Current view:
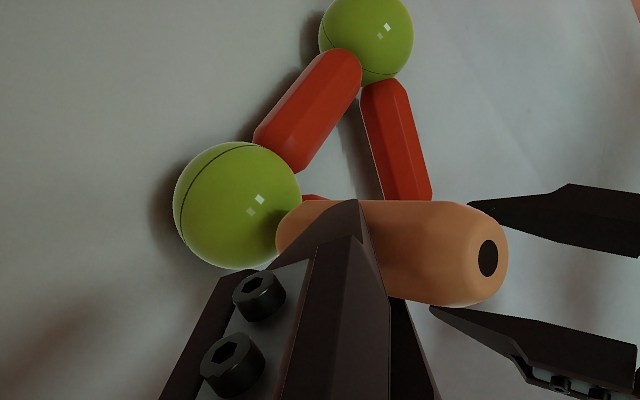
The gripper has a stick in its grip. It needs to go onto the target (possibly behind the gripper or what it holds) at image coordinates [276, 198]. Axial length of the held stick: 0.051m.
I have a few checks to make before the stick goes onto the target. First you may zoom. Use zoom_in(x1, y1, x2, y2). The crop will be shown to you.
zoom_in(190, 30, 540, 380)
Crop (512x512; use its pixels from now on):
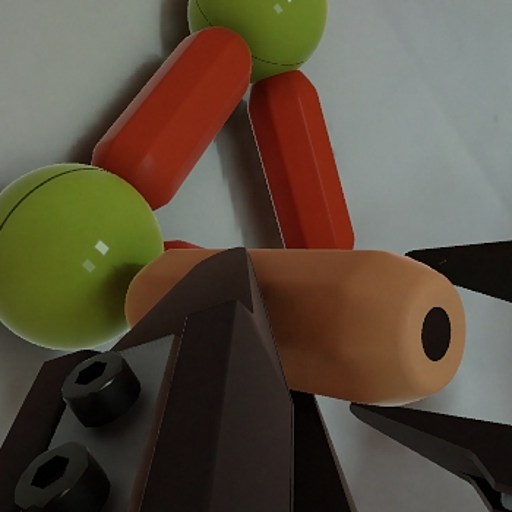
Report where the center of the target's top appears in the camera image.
[126, 246]
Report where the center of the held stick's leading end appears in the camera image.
[155, 304]
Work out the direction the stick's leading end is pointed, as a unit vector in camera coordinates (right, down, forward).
[-0.65, 0.00, 0.76]
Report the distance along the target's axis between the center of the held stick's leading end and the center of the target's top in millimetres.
4.0 mm
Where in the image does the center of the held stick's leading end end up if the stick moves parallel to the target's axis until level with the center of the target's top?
[140, 305]
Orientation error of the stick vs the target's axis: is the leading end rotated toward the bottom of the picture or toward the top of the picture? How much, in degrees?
Up, 6.3 degrees
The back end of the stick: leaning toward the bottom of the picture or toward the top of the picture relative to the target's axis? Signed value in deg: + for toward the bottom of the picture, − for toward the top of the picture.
6.3
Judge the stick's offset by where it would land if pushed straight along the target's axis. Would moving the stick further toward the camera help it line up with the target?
Yes
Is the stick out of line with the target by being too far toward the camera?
No
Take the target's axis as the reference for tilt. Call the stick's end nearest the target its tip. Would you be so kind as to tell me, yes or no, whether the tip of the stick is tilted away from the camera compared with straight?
Yes
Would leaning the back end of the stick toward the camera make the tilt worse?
Yes
